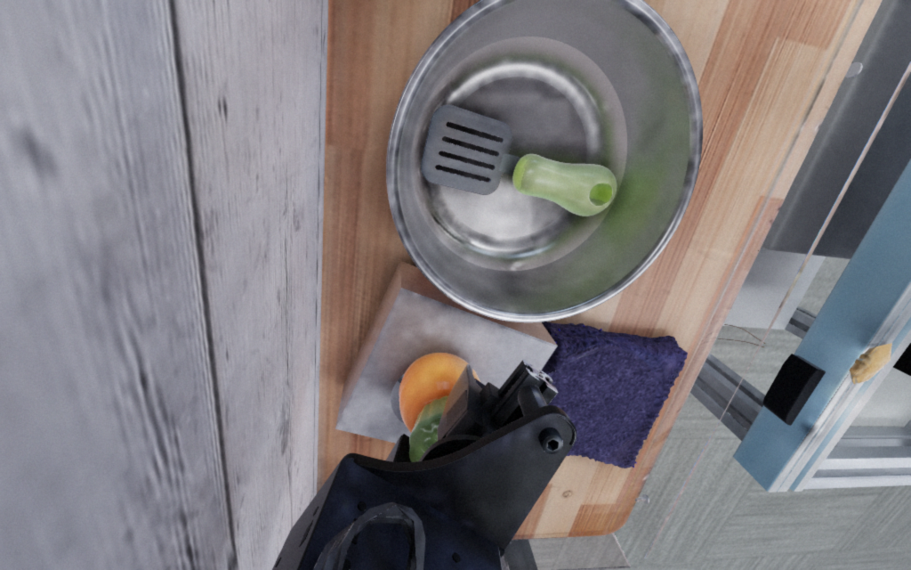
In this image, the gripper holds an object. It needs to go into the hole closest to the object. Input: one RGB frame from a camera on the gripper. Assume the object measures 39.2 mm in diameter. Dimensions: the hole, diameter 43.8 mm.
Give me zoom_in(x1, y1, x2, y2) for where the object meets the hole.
zoom_in(330, 310, 490, 470)
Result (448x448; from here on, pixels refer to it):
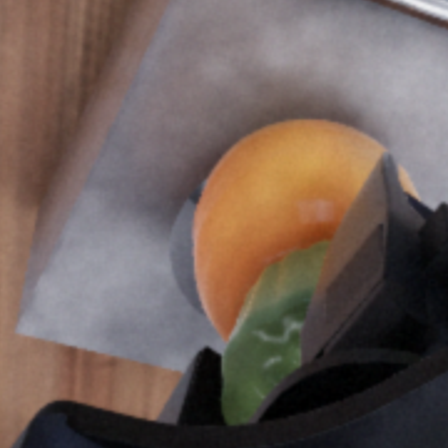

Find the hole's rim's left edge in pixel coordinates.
[169, 268]

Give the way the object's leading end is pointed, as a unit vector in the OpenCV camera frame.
[-0.14, -0.29, 0.95]

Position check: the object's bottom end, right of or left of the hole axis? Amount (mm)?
3.1 mm right

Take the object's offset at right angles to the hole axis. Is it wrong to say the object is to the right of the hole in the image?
No

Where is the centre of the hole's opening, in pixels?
[292, 246]

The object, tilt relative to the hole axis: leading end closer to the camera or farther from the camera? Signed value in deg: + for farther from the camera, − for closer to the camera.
7.6

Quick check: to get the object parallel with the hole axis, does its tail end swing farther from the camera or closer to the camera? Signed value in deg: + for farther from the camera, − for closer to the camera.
7.6

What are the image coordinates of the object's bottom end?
[304, 209]

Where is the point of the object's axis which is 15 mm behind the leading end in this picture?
[313, 259]

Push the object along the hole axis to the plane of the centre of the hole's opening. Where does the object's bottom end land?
[303, 202]

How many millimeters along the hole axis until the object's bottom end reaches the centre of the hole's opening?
1.9 mm

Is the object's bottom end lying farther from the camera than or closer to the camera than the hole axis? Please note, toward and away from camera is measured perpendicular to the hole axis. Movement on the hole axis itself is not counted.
Closer
